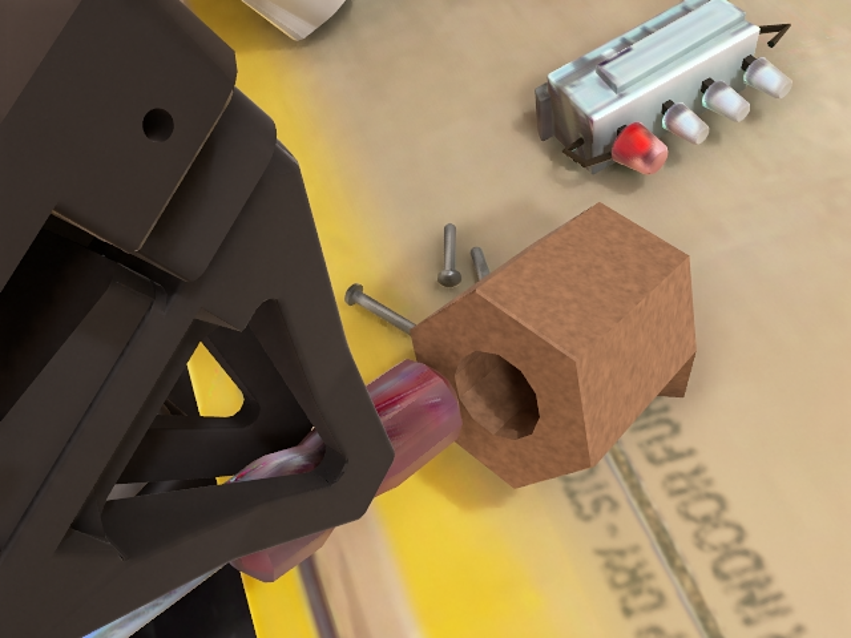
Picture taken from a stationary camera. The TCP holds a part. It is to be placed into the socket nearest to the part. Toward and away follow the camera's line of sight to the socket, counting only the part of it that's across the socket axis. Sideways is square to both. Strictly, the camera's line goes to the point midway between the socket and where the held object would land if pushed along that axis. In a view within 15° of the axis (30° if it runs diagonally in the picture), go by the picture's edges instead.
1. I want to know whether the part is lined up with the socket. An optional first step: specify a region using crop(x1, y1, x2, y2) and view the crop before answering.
crop(280, 250, 610, 580)
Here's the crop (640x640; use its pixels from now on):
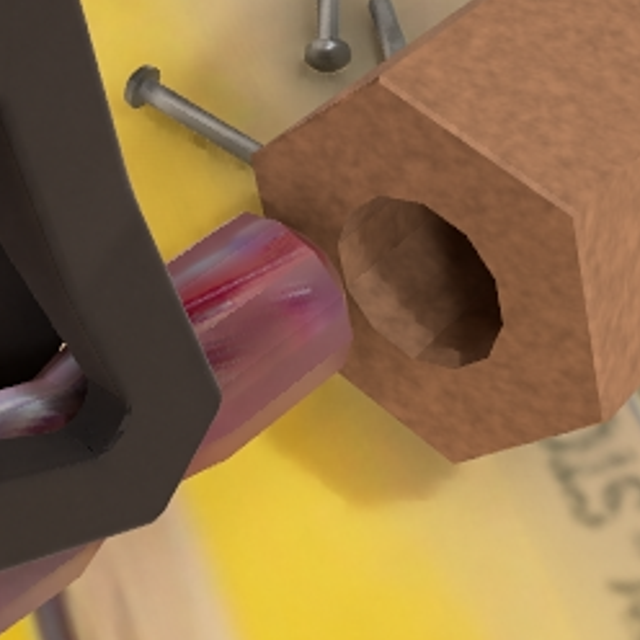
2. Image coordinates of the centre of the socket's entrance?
(417,283)
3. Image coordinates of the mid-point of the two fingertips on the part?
(109,407)
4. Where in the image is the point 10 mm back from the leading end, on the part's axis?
(244,322)
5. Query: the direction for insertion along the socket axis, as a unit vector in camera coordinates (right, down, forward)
[0.62, -0.44, 0.65]
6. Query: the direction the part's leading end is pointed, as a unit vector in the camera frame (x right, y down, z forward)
[0.69, -0.45, 0.56]
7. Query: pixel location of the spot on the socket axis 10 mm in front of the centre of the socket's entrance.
(363,331)
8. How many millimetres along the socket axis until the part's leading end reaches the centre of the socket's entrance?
3 mm
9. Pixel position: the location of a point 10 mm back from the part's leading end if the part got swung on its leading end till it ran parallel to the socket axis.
(250,321)
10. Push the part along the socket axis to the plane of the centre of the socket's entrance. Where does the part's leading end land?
(322,264)
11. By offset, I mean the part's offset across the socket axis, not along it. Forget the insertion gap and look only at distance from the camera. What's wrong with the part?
Too far from the camera.
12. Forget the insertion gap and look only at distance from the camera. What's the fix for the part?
Move it toward the camera.
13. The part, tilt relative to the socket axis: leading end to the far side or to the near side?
Near side
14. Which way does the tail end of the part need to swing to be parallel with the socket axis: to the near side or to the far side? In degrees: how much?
6° to the near side
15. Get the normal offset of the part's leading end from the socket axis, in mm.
14
